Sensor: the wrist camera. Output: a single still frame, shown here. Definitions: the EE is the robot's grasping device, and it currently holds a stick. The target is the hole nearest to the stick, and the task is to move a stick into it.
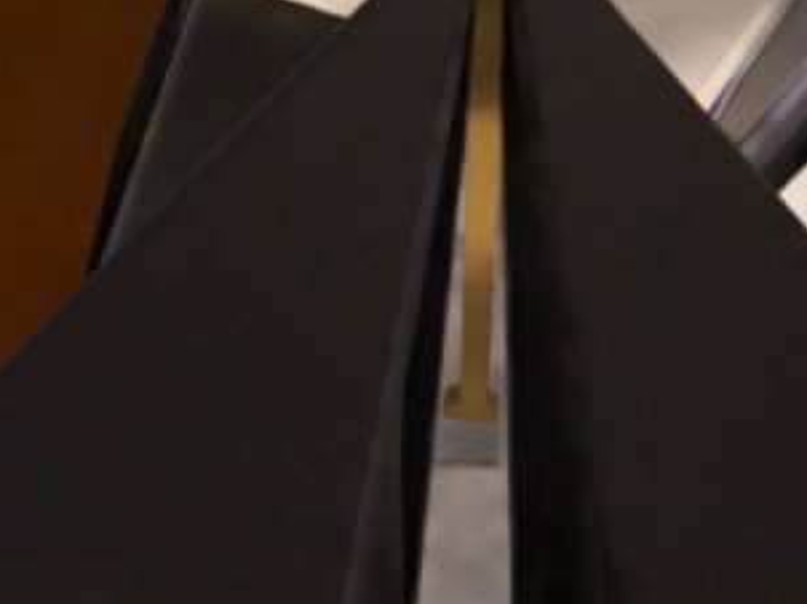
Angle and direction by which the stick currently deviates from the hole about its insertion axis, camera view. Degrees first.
6.1° clockwise
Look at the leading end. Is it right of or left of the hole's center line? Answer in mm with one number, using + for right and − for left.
0.6
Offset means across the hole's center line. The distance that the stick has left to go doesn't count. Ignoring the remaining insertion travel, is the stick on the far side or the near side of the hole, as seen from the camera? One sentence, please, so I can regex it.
It is on the near side.
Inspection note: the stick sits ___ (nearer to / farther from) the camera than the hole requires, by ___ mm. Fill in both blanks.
Nearer to, 4.4 mm
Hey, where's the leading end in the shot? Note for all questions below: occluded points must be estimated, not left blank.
(471, 411)
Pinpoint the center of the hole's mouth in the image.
(466, 445)
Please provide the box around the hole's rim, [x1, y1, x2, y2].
[431, 425, 499, 466]
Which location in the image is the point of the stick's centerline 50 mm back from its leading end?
(477, 228)
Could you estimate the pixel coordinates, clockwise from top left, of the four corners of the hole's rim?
(434, 425), (499, 427), (499, 466), (431, 465)
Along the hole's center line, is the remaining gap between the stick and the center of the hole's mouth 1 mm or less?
no
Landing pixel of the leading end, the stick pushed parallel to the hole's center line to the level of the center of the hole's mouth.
(467, 476)
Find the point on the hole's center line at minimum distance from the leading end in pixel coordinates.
(470, 381)
